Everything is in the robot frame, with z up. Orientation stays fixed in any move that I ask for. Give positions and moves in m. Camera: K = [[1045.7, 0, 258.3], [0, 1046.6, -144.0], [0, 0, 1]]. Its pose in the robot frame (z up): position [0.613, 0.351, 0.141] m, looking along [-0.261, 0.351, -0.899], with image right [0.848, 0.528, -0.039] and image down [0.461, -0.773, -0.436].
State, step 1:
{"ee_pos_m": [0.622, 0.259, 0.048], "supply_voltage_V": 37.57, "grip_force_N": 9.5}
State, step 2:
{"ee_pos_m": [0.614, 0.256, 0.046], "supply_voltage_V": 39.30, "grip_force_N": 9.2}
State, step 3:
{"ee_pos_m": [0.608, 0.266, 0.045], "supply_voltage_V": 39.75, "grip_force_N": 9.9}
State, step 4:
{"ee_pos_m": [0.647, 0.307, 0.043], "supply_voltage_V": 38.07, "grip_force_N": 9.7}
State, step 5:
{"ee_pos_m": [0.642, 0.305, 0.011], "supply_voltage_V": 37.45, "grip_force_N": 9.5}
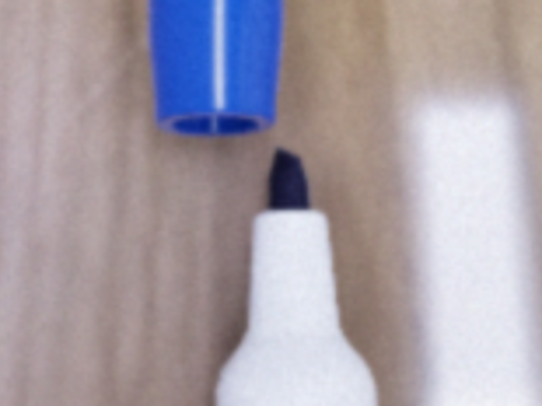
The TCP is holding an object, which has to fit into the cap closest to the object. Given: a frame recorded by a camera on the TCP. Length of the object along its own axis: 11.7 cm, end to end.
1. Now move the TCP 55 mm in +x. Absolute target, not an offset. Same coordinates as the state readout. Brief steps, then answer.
Now at [0.642, 0.305, 0.011]
Move by [0.055, 0.000, 0.000]
x: 0.642 + 0.055 = 0.697
y: 0.305 + 0.000 = 0.305
z: 0.011 + 0.000 = 0.011
Answer: [0.697, 0.305, 0.011]
